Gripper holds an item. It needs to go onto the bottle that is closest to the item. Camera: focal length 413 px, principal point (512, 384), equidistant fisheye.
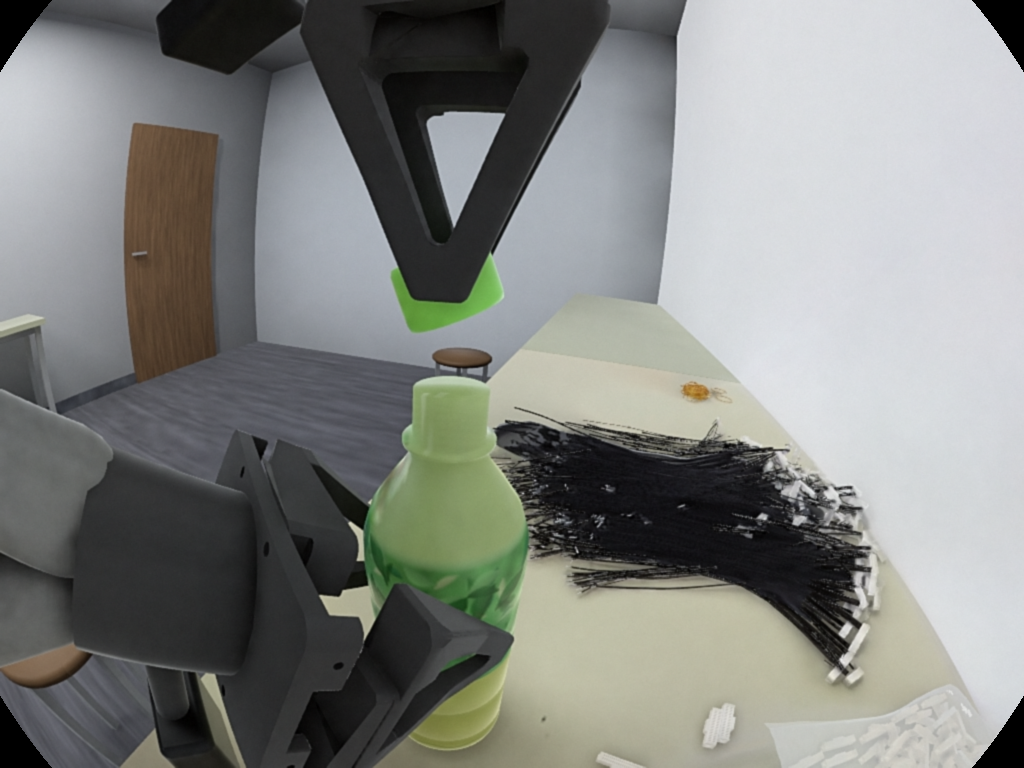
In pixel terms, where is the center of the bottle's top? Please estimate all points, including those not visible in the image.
(451, 387)
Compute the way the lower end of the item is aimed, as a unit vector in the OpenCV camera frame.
[0.32, 0.88, 0.36]
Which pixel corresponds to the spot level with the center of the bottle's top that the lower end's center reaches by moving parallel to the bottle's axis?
(453, 387)
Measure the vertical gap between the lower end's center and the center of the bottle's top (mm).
23.7 mm
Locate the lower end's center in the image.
(457, 312)
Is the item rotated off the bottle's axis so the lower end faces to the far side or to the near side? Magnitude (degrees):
Far side, 1.0°
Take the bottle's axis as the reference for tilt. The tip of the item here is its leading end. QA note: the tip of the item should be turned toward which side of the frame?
Left
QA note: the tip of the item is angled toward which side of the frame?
Right
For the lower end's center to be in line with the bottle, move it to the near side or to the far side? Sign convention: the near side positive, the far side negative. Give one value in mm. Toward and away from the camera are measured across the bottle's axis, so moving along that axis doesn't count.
-0.2
